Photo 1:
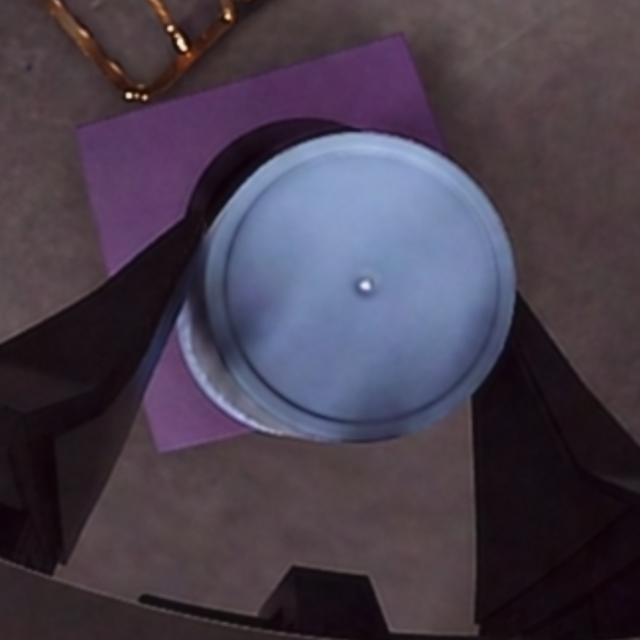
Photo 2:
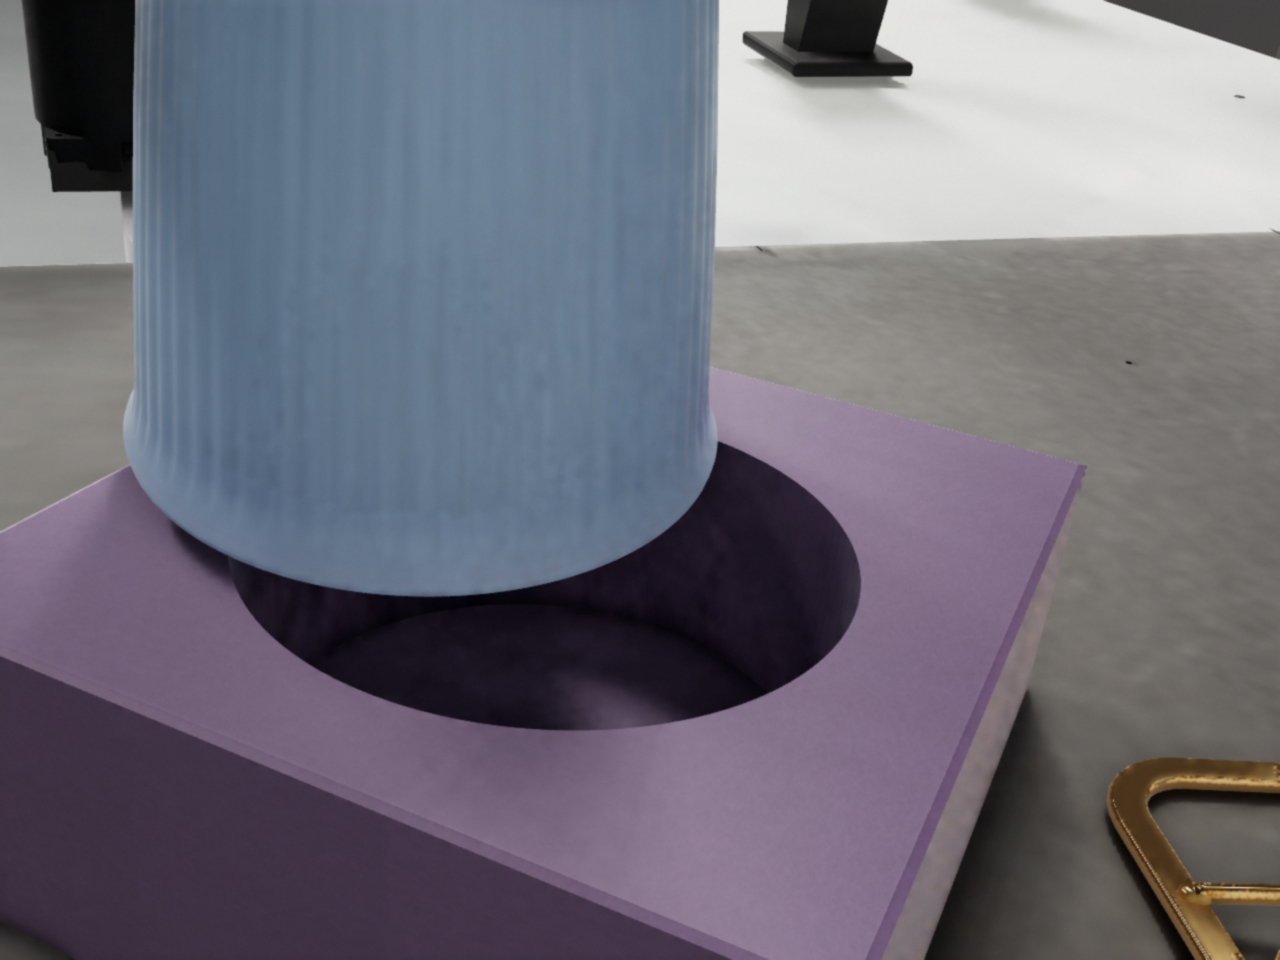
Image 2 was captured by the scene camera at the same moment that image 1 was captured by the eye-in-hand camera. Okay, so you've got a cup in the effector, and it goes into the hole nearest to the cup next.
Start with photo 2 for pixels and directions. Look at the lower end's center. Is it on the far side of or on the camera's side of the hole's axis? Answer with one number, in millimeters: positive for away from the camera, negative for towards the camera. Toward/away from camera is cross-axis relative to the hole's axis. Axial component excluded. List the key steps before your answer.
Lower end at [429, 417], hole at [551, 536]
Gap along the axis ≈ 8.1 mm
Pushed straight in, it lands at [428, 467]
Its miss has a component of 63.5 px away from the camera
Scale that way ≈ 3.36 px/mm
Offset = 63.5 / 3.36 = 18.9 mm
Answer: 18.9
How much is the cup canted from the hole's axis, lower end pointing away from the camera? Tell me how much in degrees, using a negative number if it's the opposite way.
6
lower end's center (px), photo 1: [305, 311]
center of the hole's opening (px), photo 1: [305, 236]
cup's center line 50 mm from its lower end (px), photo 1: [323, 303]
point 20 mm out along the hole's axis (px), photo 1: [306, 231]
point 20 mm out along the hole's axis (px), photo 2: [560, 404]
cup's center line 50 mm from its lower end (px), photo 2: [435, 80]
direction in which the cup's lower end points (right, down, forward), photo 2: [-0.10, 0.83, 0.56]
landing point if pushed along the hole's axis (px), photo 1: [304, 311]
